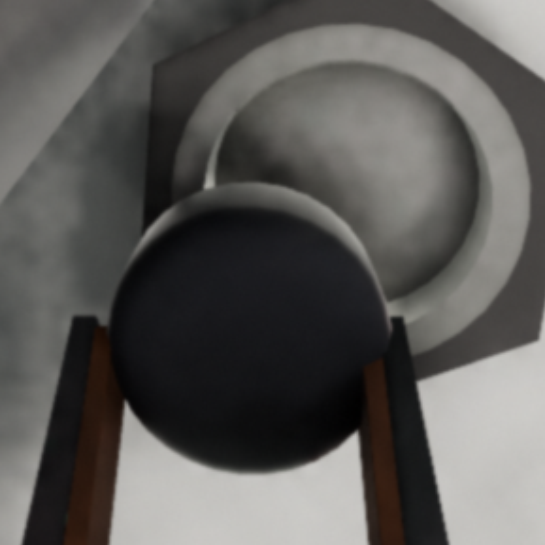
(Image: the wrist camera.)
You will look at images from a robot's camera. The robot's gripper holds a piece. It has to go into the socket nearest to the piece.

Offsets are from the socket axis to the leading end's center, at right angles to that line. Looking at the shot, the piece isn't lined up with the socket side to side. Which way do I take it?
Right

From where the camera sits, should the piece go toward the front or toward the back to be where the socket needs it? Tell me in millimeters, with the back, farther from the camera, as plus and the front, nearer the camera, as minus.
-19 mm

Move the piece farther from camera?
No

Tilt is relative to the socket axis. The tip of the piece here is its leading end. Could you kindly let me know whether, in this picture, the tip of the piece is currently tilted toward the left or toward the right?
The tip is tilted toward the left.

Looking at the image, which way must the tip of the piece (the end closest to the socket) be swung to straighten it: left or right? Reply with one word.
right

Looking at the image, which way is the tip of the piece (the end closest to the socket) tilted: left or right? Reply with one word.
left
